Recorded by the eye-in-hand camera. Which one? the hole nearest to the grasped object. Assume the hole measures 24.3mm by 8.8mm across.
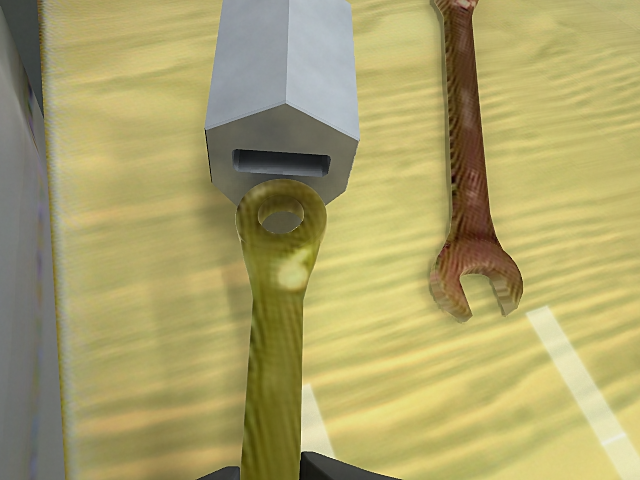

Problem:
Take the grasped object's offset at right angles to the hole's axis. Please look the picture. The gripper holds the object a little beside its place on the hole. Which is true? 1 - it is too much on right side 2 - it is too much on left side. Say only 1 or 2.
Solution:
1

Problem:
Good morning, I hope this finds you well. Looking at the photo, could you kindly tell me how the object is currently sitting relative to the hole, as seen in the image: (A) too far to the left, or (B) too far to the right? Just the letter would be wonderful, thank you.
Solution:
B

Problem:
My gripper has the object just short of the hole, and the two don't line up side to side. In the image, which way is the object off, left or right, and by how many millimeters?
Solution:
Right, 1 mm

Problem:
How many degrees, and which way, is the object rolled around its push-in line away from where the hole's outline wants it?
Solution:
6° counterclockwise.

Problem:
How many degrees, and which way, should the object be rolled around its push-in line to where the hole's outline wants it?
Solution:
6° clockwise.

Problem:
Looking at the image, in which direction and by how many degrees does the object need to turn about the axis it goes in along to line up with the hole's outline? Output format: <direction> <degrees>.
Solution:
clockwise 6

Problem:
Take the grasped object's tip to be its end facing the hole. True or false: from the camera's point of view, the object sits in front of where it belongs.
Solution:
False

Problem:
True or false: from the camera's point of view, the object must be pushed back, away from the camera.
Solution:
False

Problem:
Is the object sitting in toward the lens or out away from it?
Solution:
out
